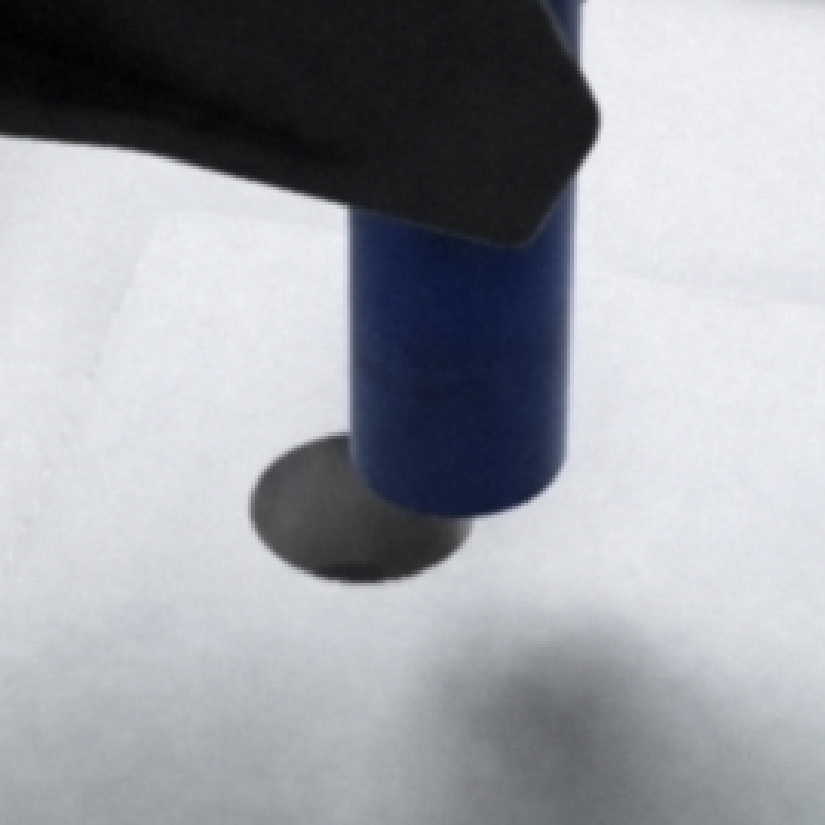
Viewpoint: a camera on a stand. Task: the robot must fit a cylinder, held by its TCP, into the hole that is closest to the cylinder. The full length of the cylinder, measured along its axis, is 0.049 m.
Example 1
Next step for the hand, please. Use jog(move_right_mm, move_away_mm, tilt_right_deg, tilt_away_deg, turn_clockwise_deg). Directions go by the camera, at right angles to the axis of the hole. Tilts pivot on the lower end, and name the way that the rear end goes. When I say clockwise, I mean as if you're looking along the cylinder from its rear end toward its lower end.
jog(-6.9, 9.2, 0, -1, 0)
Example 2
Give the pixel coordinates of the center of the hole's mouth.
[363, 505]
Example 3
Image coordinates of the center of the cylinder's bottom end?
[458, 451]
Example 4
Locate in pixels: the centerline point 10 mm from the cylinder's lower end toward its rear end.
[460, 343]
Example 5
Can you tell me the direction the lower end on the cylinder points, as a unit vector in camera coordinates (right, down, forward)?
[-0.02, 0.77, 0.64]
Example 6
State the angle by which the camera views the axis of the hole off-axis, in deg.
48
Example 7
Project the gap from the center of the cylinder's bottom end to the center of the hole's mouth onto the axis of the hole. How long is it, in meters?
0.0136 m
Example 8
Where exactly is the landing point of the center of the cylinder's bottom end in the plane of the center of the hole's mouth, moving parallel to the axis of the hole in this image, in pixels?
[457, 589]
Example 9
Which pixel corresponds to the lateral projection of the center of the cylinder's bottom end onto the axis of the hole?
[362, 367]
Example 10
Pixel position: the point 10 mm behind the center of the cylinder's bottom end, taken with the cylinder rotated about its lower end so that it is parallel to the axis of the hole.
[459, 344]
